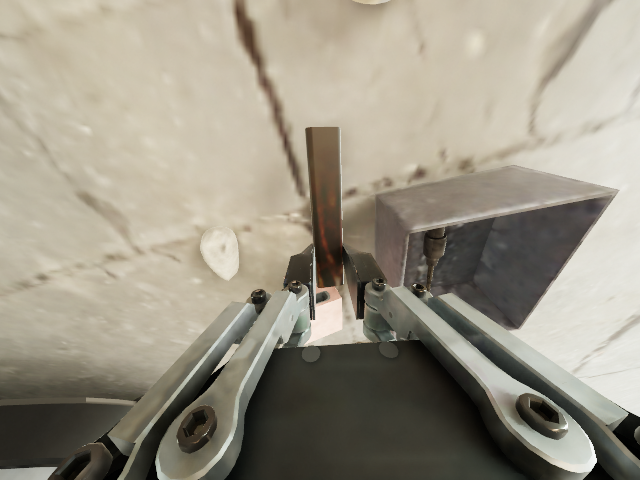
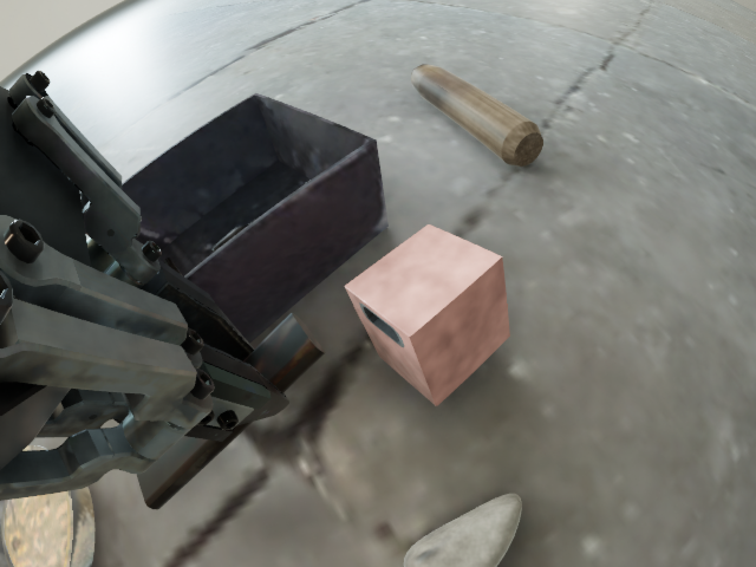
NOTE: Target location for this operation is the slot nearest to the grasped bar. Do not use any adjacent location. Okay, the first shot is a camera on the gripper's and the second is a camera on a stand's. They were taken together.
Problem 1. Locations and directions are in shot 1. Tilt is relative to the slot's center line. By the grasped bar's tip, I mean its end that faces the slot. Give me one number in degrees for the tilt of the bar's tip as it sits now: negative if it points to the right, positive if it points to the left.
+2°
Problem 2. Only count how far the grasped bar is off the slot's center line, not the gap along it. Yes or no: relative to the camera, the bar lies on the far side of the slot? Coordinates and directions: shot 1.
No
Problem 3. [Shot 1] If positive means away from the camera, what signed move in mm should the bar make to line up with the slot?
+5.6 mm
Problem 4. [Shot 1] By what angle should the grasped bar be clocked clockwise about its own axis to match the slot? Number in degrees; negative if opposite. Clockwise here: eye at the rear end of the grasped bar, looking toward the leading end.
-10
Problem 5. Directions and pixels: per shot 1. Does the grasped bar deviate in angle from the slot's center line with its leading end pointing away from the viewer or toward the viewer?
toward
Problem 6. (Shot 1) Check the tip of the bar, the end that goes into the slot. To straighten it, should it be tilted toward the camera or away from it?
Away from it
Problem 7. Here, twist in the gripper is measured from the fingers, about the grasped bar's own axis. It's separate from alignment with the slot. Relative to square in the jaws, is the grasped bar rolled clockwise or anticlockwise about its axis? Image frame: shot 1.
anticlockwise
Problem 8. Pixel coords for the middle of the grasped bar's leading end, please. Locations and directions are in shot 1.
(330, 284)
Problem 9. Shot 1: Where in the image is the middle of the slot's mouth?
(315, 299)
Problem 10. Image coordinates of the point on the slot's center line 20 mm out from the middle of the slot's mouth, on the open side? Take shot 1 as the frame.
(313, 281)
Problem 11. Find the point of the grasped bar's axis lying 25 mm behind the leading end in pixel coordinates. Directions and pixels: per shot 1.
(328, 252)
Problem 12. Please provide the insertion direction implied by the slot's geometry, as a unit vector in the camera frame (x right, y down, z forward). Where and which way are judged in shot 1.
[0.07, 0.83, 0.56]
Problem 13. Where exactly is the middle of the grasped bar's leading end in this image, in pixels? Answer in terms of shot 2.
(308, 332)
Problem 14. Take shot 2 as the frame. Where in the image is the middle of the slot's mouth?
(381, 324)
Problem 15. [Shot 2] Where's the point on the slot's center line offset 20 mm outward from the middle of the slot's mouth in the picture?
(336, 359)
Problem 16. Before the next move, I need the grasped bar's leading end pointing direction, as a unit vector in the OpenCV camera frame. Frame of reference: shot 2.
[0.72, -0.69, 0.06]
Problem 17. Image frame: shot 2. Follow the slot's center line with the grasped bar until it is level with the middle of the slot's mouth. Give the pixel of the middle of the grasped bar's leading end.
(357, 295)
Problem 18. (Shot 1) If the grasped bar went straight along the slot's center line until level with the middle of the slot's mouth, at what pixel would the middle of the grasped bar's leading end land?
(331, 303)
